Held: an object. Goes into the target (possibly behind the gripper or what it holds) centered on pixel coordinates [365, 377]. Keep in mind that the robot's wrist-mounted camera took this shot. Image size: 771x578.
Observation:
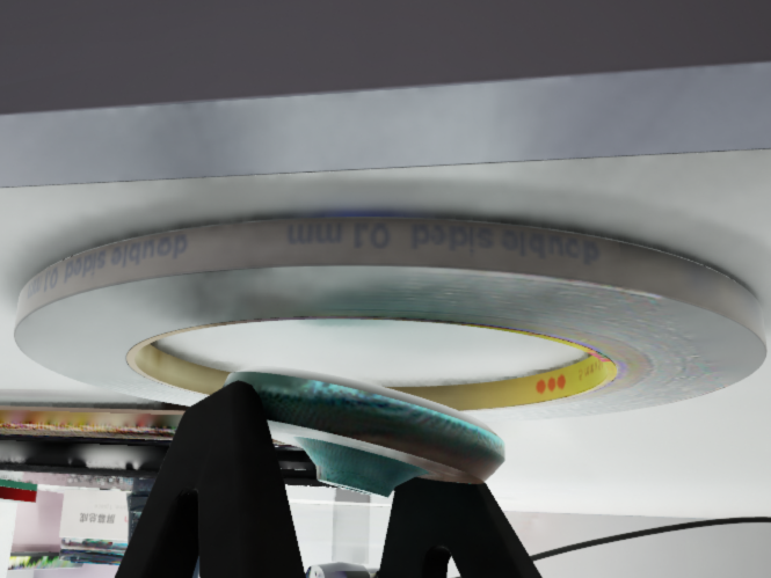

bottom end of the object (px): [366, 399]
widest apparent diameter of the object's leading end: 272 px
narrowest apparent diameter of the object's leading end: 38 px
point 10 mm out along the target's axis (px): [364, 435]
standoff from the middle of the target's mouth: 6 mm
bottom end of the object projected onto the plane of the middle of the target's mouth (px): [367, 359]

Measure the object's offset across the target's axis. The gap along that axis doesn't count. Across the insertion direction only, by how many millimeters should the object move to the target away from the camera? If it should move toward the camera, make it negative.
+15 mm

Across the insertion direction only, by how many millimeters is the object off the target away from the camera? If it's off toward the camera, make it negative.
-15 mm

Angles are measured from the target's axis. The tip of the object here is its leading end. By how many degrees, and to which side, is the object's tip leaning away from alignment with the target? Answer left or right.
12.0 degrees, right

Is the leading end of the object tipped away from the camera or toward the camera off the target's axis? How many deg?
toward, 1.4°
